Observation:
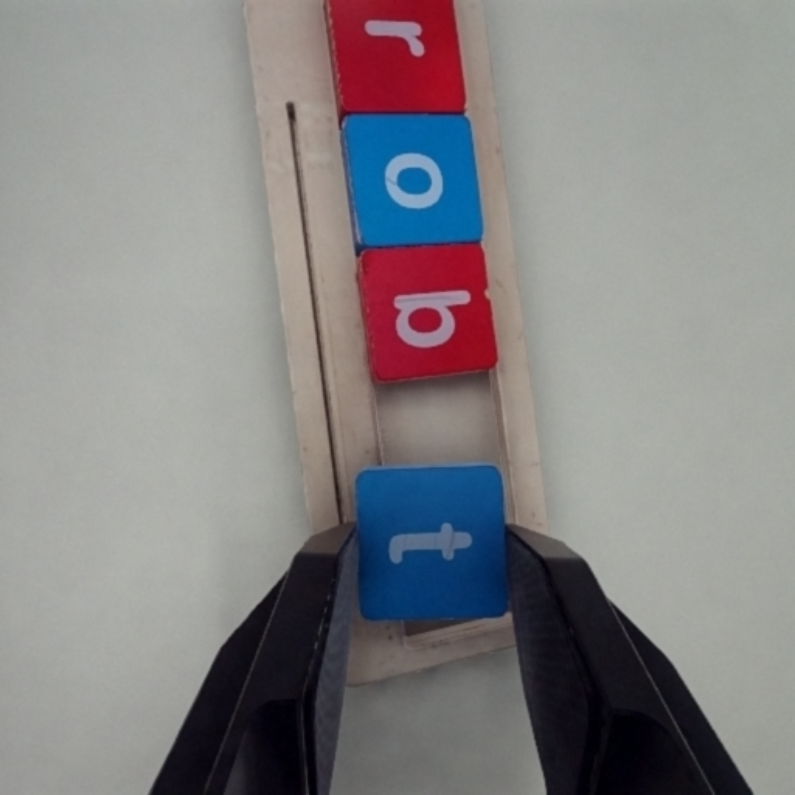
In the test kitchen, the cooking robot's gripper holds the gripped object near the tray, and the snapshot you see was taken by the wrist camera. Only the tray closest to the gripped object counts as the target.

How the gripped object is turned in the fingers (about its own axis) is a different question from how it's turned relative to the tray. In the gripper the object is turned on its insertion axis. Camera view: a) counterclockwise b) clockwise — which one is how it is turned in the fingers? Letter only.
a

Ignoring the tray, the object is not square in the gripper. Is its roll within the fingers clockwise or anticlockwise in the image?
Anticlockwise

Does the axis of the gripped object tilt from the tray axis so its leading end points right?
yes

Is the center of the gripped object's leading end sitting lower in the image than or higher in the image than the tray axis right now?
lower

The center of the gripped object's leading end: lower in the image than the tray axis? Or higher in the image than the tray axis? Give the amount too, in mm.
lower, 5.1 mm

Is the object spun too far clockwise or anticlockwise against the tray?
clockwise

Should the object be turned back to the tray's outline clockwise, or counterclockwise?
counterclockwise
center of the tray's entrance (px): (452, 502)
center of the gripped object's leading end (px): (429, 532)
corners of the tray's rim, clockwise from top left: (371, 379), (496, 364), (529, 619), (405, 649)
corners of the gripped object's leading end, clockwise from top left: (359, 466), (494, 461), (501, 600), (364, 604)
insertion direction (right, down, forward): [-0.20, 0.02, 0.98]
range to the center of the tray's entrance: 11.9 cm
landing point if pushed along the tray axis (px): (421, 524)
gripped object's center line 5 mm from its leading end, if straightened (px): (435, 538)
